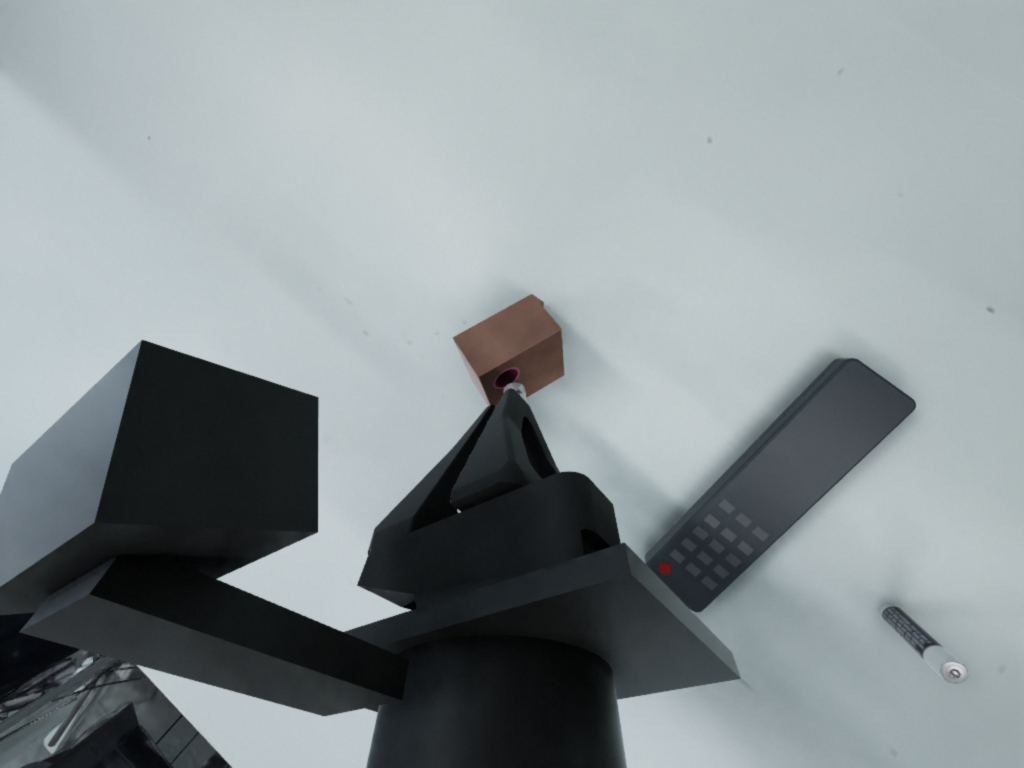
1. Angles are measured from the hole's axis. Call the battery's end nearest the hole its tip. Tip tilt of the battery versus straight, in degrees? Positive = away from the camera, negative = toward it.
+17°
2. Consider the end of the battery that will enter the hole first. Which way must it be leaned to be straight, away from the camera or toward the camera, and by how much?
Toward the camera, 17°
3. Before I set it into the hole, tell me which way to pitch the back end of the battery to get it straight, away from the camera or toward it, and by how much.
Away from the camera by 17°
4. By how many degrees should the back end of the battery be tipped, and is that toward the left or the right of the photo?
21°, toward the right.
